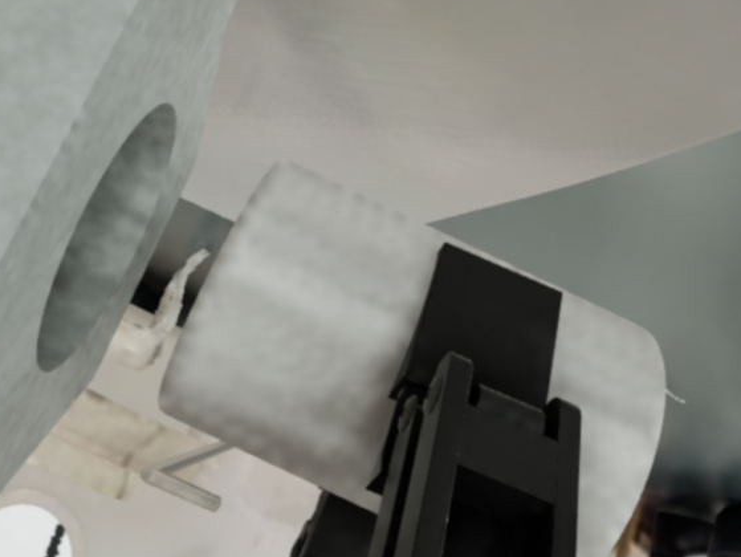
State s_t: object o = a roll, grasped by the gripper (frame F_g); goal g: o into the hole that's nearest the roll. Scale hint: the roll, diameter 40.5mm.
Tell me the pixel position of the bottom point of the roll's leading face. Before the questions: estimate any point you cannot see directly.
(156, 407)
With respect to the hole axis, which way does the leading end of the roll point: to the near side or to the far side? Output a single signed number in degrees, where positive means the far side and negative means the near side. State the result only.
0
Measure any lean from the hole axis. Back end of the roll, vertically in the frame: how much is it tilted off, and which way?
3°, down
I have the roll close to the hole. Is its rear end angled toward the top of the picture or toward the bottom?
Bottom
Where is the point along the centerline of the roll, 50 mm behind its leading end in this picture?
(524, 422)
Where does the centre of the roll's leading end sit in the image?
(220, 278)
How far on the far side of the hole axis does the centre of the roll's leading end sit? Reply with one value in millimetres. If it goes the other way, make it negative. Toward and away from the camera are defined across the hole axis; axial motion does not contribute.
-0.4
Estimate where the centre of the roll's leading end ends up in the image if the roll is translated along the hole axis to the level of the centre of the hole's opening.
(113, 234)
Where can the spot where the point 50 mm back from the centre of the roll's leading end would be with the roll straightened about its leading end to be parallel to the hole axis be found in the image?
(530, 407)
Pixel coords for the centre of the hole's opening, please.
(113, 235)
